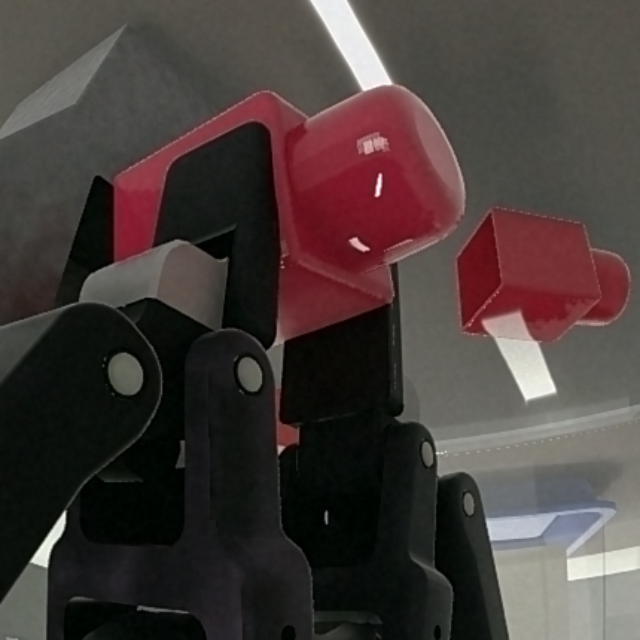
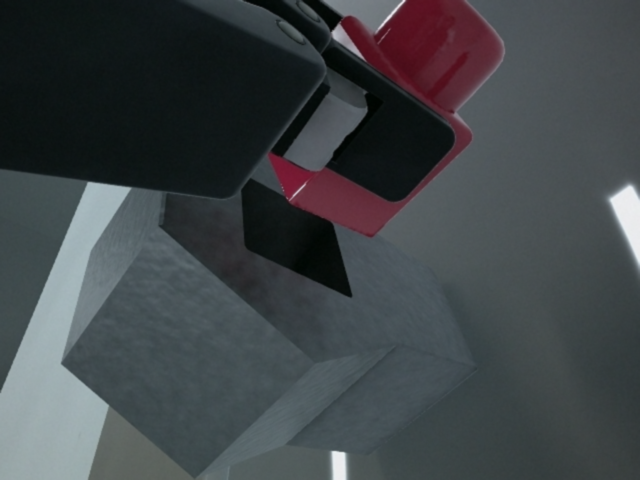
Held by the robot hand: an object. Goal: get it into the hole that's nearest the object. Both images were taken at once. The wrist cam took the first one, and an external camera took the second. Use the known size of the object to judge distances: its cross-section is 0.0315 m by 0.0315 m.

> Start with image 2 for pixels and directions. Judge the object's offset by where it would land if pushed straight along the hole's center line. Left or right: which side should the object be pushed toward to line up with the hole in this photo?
right
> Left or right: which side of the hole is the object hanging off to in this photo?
left
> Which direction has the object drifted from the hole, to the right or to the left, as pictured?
It has drifted to the left.
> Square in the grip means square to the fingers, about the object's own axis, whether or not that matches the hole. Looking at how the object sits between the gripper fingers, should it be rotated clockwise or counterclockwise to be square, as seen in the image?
Clockwise
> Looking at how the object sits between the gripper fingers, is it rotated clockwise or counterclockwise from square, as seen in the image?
Counterclockwise
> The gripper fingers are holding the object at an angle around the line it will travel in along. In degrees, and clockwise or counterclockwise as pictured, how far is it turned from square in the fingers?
11.3 degrees, counterclockwise
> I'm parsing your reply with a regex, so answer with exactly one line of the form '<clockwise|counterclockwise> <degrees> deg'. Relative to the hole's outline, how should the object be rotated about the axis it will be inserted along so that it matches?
clockwise 14.8 deg
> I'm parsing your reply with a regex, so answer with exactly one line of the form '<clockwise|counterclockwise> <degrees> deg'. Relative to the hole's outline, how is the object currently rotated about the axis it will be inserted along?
counterclockwise 14.8 deg
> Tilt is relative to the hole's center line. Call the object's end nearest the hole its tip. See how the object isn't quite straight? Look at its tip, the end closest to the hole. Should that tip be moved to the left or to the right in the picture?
Right
